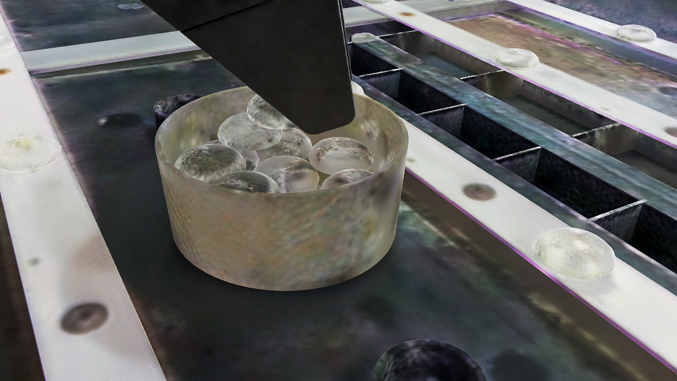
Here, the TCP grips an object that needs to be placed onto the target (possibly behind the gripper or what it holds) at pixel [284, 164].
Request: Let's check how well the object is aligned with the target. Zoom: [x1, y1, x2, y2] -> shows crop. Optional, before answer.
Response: [220, 70, 340, 190]
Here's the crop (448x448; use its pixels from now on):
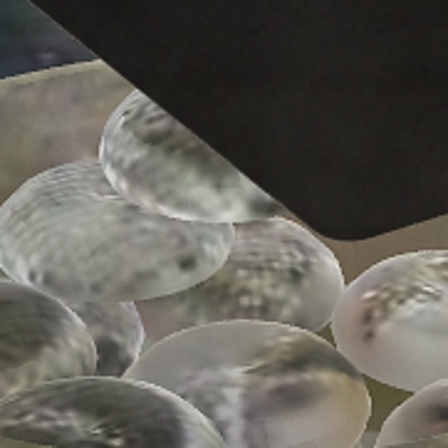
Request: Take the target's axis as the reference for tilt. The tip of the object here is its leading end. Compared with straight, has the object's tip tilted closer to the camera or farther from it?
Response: Farther from the camera.
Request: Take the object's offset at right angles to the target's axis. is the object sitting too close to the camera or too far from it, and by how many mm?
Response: too far from the camera, 3.9 mm
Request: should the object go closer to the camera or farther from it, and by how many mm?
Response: closer to the camera, 3.9 mm
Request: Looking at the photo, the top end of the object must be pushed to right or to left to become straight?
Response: right
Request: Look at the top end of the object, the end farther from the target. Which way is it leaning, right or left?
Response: Left
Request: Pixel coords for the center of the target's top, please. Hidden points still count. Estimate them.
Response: x=240, y=354
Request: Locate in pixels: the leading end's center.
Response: x=233, y=158
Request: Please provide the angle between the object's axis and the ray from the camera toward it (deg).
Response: 62
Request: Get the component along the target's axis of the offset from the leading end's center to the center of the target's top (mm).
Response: 11.1
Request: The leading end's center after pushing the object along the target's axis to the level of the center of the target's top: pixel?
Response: x=238, y=324
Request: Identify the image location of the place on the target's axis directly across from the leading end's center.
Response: x=236, y=186
